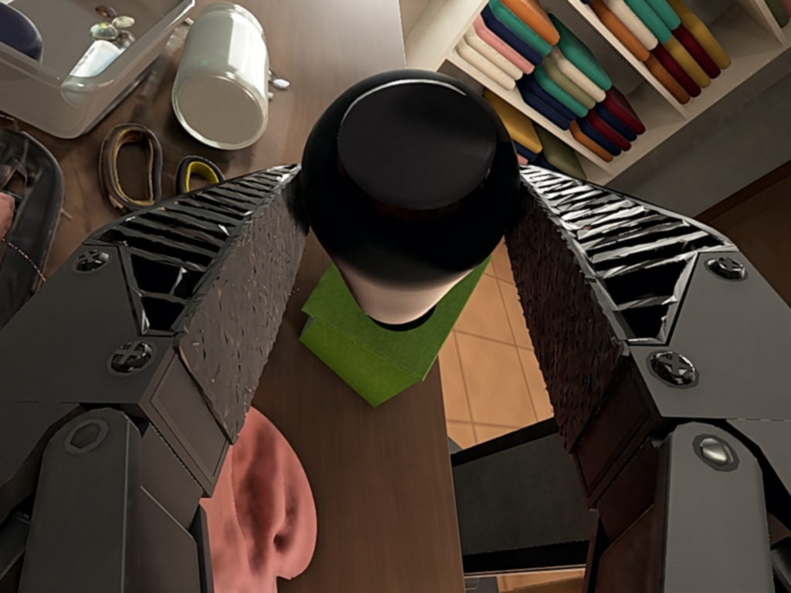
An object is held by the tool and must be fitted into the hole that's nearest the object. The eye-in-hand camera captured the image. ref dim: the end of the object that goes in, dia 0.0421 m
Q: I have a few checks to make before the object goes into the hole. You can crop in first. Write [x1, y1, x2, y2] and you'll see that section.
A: [240, 150, 540, 450]
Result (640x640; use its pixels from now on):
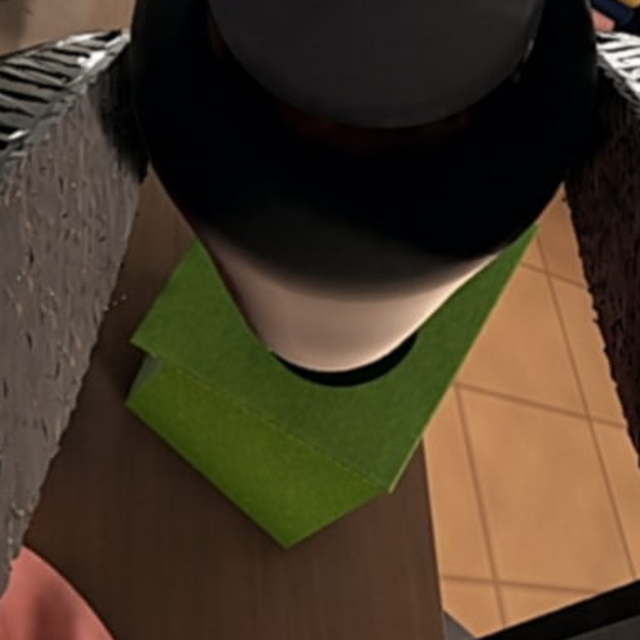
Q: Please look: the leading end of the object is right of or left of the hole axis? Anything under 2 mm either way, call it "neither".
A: left
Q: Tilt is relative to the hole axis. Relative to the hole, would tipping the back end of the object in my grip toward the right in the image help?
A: No
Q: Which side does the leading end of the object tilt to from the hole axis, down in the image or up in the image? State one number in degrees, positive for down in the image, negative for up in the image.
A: 0.6
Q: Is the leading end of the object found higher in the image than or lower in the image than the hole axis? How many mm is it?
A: 1.9 mm lower
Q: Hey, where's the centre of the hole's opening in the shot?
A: (340, 303)
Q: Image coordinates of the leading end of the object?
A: (327, 293)
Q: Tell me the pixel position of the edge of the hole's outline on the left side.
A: (256, 303)
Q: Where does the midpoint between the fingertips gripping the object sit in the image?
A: (354, 53)
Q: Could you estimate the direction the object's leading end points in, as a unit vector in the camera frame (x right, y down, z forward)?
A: [-0.04, 0.19, 0.98]
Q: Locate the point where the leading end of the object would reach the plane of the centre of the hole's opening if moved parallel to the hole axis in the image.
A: (330, 310)
